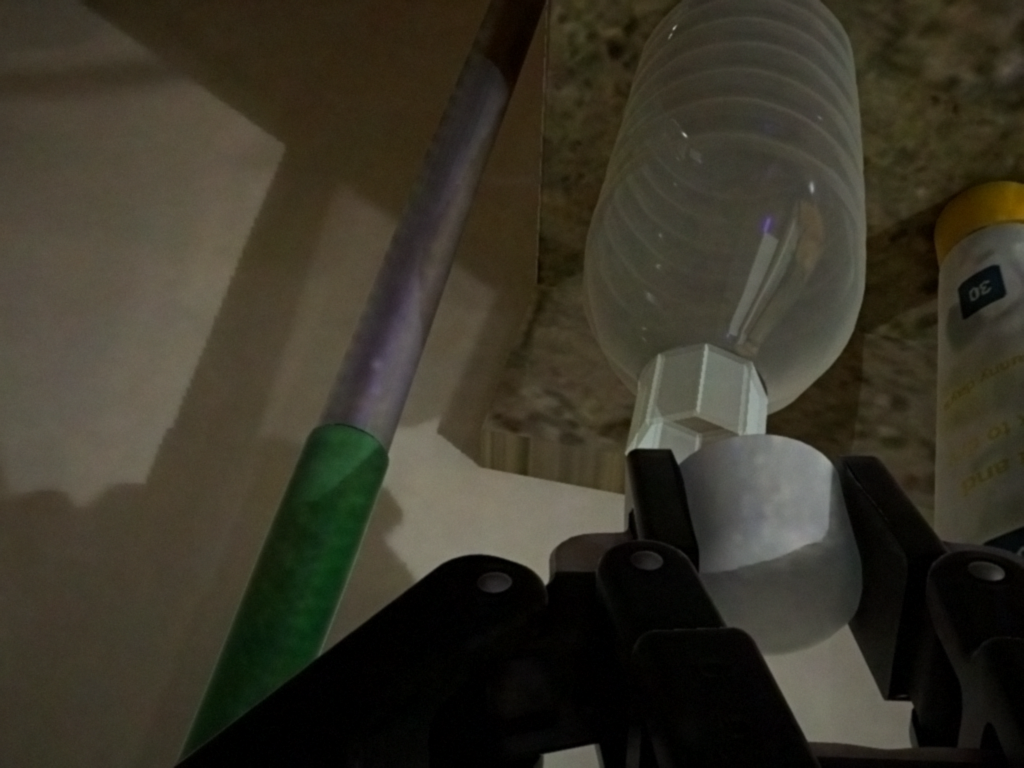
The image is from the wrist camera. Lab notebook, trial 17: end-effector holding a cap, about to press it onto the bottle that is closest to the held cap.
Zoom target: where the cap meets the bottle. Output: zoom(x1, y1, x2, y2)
zoom(520, 268, 1020, 768)
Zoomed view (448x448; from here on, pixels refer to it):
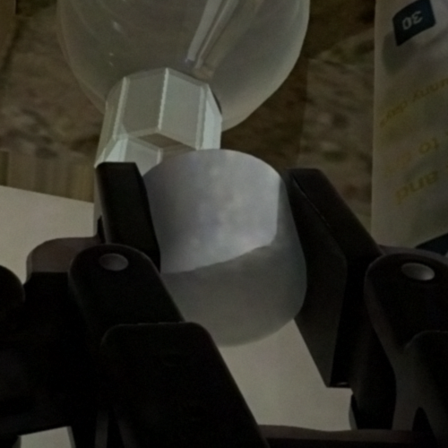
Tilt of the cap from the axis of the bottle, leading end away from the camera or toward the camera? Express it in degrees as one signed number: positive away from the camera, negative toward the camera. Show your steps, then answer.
If it were straight, the cap would be seen about 46° from end-on
It's seen about 45° from end-on
Its tail end leans 46 - 45 = 1° toward the camera, so its leading end points away from the camera
Answer: +1
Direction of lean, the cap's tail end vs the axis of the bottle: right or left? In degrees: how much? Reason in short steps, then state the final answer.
Leading end at (206, 207)
20 mm back along its center line: (223, 293)
If it were straight, that would be at (199, 294)
The difference has a component of 23.0 px right
At about 6.31 px/mm, that's 23.0 / 6.31 = 3.6 mm
Its tail end leans asin(3.6 / 20) = 10° that way, so its leading end points left
Answer: right, 10 deg
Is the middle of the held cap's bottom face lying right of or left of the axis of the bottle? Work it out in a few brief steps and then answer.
Leading end at (206, 207), bottle at (154, 172)
Gap along the axis ≈ 9.5 mm
Pushed straight on, it lands at (209, 171)
Its miss has a component of 54.4 px right
Scale that way ≈ 5.39 px/mm
Offset = 54.4 / 5.39 = 10.1 mm
Answer: right
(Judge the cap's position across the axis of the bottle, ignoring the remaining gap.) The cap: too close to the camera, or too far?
Too close
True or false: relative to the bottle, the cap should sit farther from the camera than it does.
True
